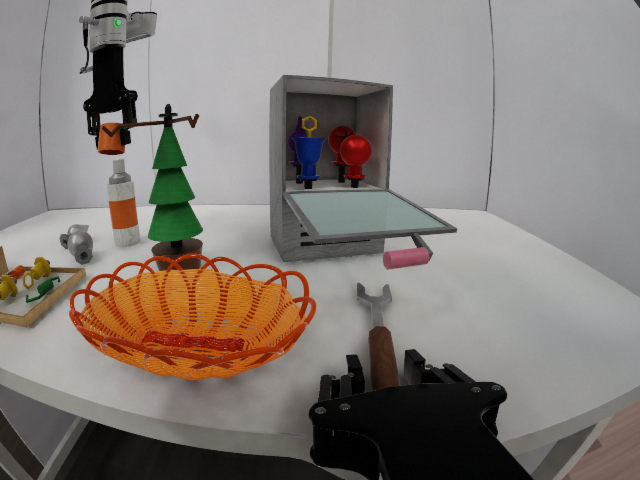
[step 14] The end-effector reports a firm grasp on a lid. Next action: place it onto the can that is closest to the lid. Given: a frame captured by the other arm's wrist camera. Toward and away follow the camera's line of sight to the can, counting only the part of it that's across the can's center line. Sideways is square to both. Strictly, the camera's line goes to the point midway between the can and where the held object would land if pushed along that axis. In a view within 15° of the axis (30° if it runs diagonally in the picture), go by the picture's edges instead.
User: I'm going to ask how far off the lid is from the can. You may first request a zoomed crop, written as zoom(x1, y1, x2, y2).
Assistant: zoom(50, 100, 150, 200)
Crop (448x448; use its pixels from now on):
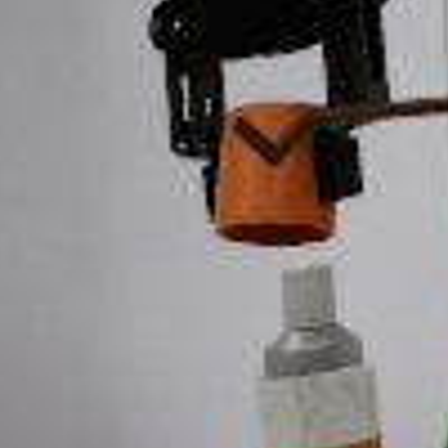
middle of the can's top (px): [306, 267]
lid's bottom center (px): [274, 234]
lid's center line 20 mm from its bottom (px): [279, 175]
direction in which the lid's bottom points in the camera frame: [-0.01, 1.00, 0.07]
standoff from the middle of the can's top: 12.3 mm
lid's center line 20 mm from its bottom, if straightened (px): [271, 174]
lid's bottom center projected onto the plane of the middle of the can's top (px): [276, 271]

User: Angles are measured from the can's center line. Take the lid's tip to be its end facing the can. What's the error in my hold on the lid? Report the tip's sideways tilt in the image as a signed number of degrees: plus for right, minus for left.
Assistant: -8.0°

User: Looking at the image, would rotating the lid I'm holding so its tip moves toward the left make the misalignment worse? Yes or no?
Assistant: Yes

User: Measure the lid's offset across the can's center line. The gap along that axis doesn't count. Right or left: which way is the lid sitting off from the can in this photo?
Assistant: left

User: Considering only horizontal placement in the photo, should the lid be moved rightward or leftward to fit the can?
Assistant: It should be moved rightward.

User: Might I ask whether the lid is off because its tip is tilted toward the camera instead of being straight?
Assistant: Yes
